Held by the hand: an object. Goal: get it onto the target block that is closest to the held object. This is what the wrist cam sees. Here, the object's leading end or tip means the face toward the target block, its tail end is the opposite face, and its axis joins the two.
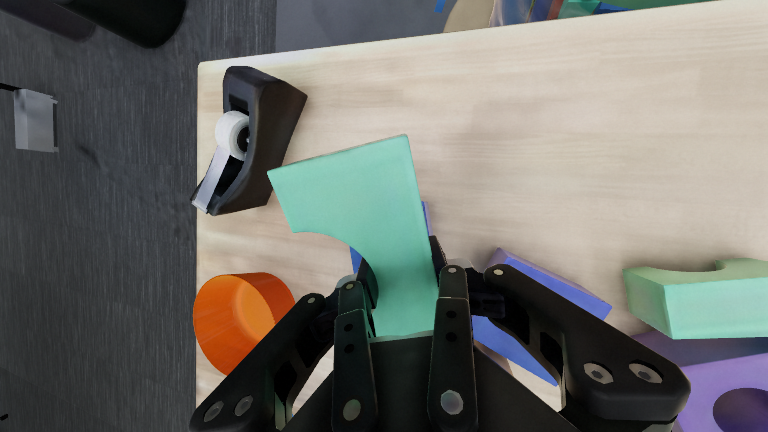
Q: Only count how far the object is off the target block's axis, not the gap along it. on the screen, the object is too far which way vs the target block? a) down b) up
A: b
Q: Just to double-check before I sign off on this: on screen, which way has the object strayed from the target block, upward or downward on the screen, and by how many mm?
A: Upward, 6.7 mm
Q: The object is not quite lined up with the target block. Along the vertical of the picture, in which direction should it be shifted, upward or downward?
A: Downward
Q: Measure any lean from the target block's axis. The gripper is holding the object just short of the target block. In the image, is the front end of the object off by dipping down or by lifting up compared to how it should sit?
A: up
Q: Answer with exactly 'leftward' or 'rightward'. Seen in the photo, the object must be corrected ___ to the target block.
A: leftward
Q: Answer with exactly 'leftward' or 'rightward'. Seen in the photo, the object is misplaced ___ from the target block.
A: rightward
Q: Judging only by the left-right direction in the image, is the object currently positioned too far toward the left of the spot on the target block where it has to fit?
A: No
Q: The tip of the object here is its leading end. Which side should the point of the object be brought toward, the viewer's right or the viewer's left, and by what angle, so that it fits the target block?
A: The viewer's right, 11°
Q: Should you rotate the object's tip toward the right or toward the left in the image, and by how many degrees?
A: Toward the right, 11°
